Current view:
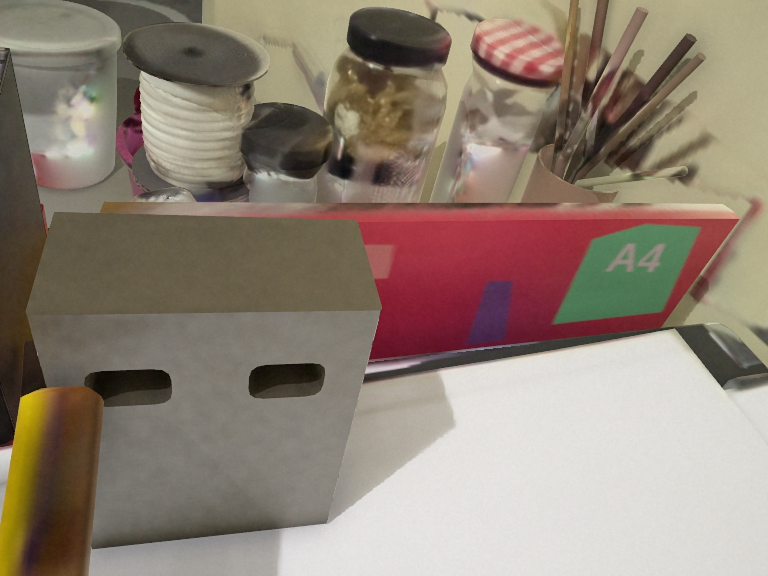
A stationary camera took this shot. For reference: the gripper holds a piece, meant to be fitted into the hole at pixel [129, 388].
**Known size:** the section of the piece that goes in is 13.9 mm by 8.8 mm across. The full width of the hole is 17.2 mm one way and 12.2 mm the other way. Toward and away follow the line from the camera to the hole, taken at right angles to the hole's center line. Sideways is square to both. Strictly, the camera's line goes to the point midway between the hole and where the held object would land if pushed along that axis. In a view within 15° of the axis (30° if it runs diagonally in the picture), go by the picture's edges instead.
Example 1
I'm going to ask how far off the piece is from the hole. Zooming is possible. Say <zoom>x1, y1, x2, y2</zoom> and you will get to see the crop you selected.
<zoom>0, 176, 400, 576</zoom>
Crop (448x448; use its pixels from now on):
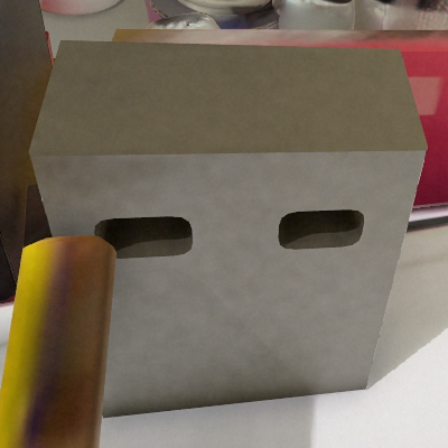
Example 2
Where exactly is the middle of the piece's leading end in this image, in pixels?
(72, 241)
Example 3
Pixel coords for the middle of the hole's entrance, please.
(144, 237)
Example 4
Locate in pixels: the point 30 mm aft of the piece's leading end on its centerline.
(49, 428)
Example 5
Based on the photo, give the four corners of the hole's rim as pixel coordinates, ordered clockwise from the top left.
(91, 219), (191, 215), (193, 254), (99, 259)
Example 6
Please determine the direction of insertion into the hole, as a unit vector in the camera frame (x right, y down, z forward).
[-0.20, -0.68, 0.70]
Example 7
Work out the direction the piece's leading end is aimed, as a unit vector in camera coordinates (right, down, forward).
[-0.14, -0.86, 0.49]
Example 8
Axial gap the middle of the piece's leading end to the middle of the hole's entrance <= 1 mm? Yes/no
No
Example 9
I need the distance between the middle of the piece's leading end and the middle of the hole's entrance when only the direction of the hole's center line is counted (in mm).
7 mm
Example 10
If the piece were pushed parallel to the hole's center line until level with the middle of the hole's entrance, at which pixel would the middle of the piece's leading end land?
(78, 211)
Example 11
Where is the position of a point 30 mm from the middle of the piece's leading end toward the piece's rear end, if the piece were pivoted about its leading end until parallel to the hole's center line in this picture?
(39, 410)
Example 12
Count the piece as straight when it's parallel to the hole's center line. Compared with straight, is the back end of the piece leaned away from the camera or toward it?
Away from the camera
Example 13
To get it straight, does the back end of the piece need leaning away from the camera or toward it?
Toward the camera
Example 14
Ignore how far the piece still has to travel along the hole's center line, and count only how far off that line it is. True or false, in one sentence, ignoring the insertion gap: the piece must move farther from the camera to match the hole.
True, it must move farther from the camera.
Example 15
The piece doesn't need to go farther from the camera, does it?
Yes, it does.
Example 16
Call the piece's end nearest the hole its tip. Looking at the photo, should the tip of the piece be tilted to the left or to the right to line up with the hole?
To the right.
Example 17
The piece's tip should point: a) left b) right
b
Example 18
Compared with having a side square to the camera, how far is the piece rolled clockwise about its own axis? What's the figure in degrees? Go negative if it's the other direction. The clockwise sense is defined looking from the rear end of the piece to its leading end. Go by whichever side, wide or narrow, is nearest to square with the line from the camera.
-15
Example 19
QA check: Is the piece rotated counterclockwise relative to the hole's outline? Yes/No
Yes
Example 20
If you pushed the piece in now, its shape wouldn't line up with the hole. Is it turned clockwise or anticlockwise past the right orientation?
It's turned anticlockwise past it.
